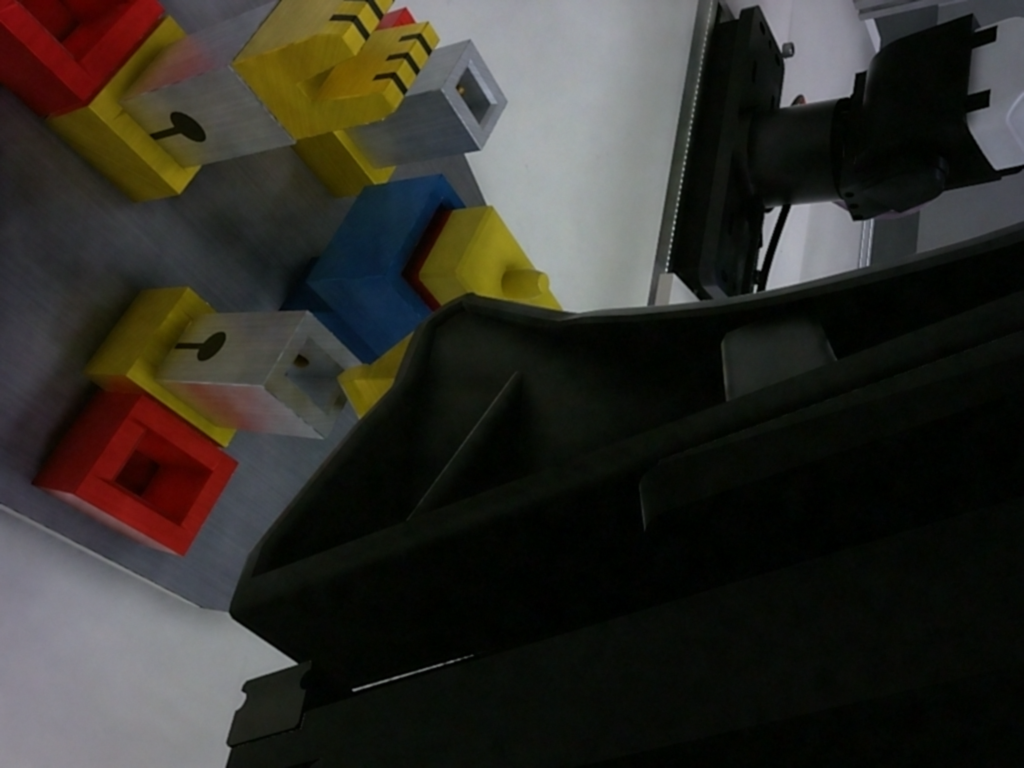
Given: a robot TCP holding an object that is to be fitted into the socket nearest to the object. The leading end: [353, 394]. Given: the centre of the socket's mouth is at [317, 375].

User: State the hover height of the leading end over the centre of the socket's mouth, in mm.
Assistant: 3.3 mm
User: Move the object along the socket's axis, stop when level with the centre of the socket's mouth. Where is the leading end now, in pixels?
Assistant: [344, 393]
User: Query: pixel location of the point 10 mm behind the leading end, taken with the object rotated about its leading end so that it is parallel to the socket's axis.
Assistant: [384, 395]
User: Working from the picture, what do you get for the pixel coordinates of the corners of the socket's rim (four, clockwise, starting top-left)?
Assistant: [308, 338], [347, 375], [326, 412], [285, 376]
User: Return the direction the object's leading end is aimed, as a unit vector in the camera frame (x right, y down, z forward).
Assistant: [-0.73, -0.01, 0.68]
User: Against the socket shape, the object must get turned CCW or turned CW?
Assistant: CCW
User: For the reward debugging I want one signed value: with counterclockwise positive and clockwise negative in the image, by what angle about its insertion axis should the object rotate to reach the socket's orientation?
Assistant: 21°
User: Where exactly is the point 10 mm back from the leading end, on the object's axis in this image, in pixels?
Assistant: [380, 394]
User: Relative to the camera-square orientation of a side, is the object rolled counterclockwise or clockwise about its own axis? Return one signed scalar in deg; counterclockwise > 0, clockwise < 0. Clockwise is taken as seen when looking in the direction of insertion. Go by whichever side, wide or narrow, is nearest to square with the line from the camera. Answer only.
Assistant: 36
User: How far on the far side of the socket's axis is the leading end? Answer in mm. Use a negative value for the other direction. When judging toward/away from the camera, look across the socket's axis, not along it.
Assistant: 8.2
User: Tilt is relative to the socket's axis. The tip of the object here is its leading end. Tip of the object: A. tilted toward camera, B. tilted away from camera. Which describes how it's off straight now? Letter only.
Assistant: B
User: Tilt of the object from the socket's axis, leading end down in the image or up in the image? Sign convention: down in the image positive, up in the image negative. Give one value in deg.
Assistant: 1
